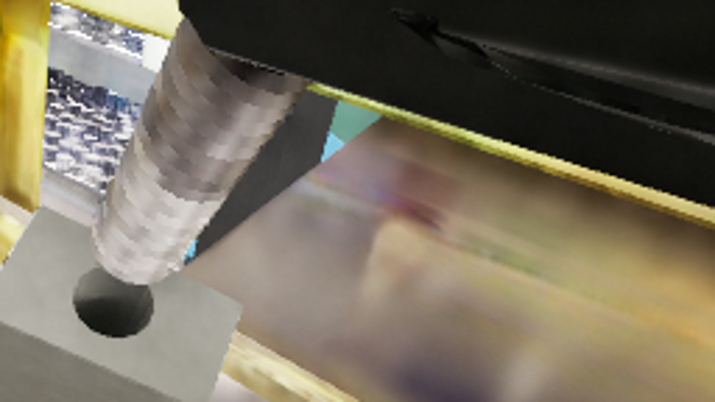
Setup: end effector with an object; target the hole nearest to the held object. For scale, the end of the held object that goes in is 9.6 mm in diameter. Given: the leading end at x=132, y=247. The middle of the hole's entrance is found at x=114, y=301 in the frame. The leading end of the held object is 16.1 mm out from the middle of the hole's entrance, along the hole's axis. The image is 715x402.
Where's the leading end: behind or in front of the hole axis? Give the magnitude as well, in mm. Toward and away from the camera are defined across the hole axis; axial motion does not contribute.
In front, 2.0 mm
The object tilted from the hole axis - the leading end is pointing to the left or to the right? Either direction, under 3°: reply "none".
Left
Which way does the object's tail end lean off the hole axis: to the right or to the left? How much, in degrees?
Right, 4°
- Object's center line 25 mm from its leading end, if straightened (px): x=204, y=72
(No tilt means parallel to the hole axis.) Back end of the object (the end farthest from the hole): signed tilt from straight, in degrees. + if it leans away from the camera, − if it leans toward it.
-2°
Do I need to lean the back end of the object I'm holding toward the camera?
No.
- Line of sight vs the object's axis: 33°
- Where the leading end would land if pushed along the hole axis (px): x=106, y=312
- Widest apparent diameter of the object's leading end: 93 px
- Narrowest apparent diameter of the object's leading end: 74 px
